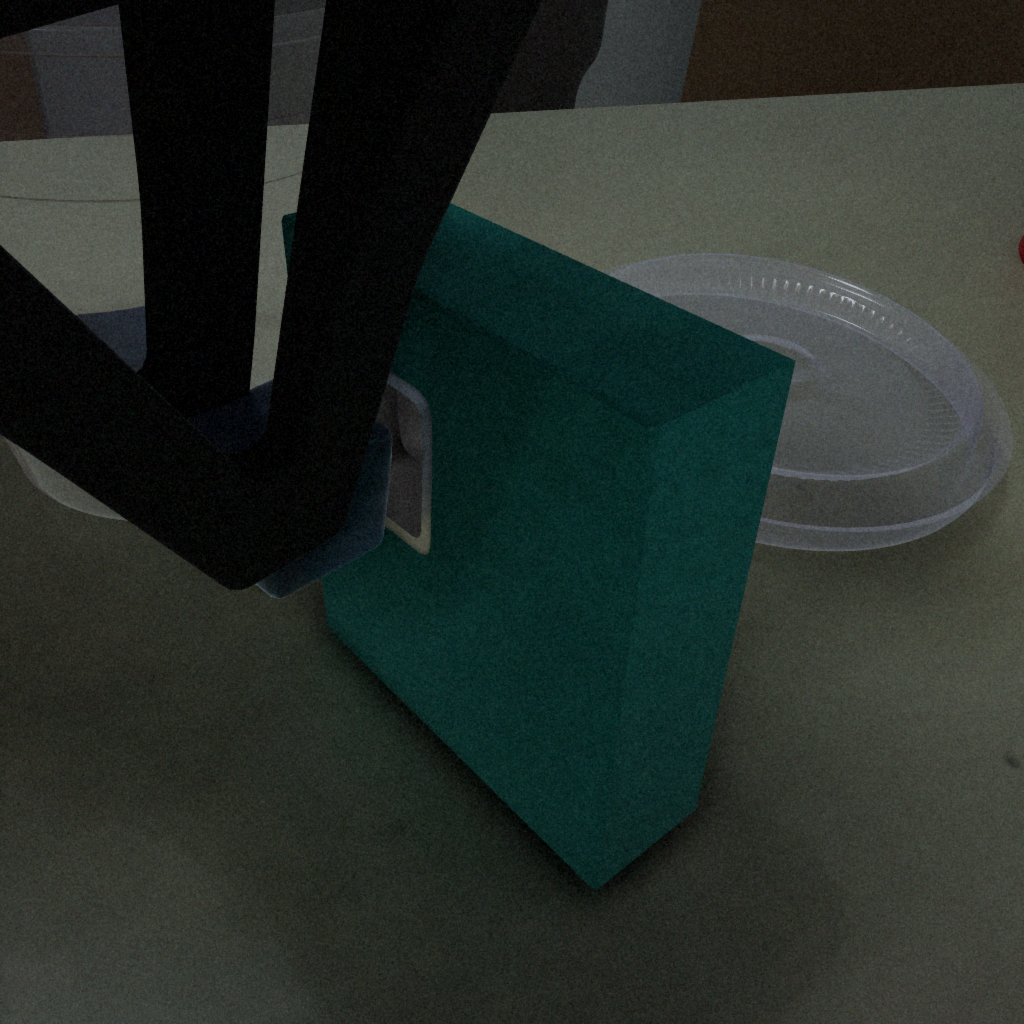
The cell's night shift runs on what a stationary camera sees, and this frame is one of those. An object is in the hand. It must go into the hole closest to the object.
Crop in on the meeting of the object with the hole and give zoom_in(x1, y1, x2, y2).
zoom_in(160, 210, 520, 570)
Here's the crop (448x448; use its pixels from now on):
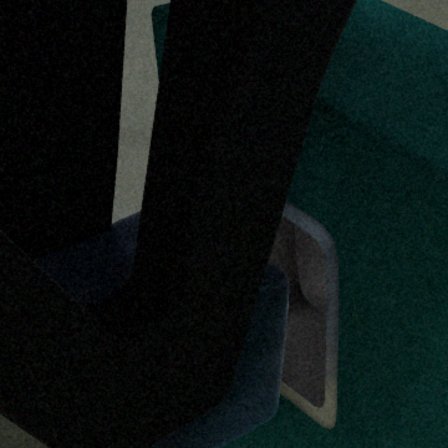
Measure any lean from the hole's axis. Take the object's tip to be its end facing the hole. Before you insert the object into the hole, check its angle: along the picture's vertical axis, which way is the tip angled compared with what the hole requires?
Up
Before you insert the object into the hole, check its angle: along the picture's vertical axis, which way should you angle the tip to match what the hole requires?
Down
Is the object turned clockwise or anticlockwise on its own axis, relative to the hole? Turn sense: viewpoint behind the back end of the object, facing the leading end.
clockwise
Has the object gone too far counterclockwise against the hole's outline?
No
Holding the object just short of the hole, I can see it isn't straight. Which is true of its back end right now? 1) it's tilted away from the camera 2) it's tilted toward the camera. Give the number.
2
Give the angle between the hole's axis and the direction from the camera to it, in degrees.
63°
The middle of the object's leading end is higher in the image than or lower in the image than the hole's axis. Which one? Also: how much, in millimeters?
lower, 0.2 mm
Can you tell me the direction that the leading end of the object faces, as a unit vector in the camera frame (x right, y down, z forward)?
[0.66, -0.41, 0.62]
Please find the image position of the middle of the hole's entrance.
[264, 290]
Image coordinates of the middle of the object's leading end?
[233, 305]
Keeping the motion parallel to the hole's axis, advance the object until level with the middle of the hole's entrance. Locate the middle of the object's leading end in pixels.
[262, 293]
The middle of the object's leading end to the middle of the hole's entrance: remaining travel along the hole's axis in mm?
3.5 mm
